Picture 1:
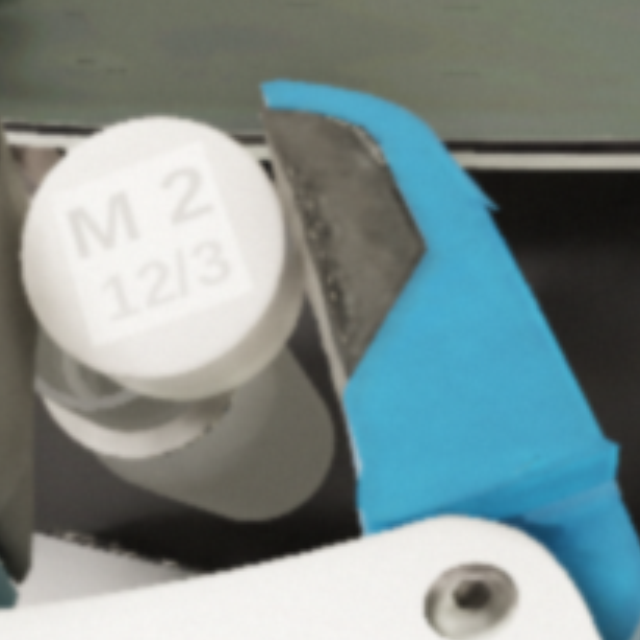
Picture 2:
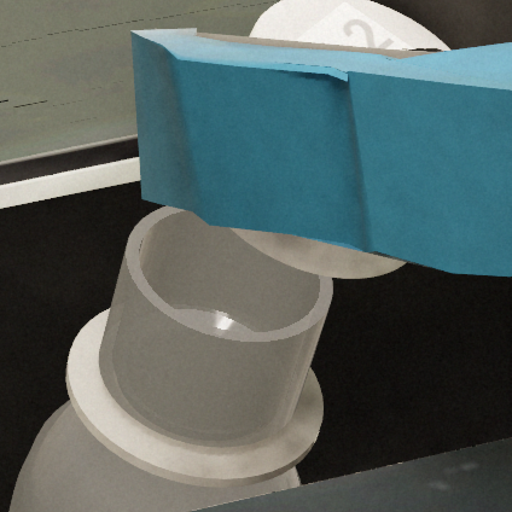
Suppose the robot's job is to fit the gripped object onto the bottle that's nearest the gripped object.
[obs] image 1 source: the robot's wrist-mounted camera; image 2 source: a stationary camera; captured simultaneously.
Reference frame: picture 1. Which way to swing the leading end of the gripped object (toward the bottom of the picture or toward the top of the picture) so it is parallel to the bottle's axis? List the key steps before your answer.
Leading end at (183, 279)
20 mm back along its center line: (158, 253)
If it were straight, that would be at (150, 239)
The difference has a component of 14.8 px toward the bottom of the picture
At about 6.14 px/mm, that's 14.8 / 6.14 = 2.4 mm
Its back end leans asin(2.4 / 20) = 7° that way, so its leading end points toward the top of the picture
Answer: Down
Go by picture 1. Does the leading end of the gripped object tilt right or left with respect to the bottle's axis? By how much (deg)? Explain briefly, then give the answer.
Leading end at (183, 279)
20 mm back along its center line: (158, 253)
If it were straight, that would be at (150, 239)
The difference has a component of 7.8 px right
At about 6.41 px/mm, that's 7.8 / 6.41 = 1.2 mm
Its back end leans asin(1.2 / 20) = 3° that way, so its leading end points left
Answer: Left, 3°
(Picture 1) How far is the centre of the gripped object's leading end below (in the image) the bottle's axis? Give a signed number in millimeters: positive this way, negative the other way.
-2.5
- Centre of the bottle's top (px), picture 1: (94, 316)
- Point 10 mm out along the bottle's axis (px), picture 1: (75, 300)
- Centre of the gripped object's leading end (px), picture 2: (309, 188)
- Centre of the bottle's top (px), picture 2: (229, 269)
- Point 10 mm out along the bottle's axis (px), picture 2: (242, 223)
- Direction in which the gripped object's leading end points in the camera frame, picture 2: [-0.30, 0.71, 0.64]
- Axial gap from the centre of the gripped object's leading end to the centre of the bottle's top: 8.1 mm
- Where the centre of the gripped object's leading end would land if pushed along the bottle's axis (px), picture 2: (298, 225)
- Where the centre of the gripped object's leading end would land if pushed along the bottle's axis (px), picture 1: (194, 293)
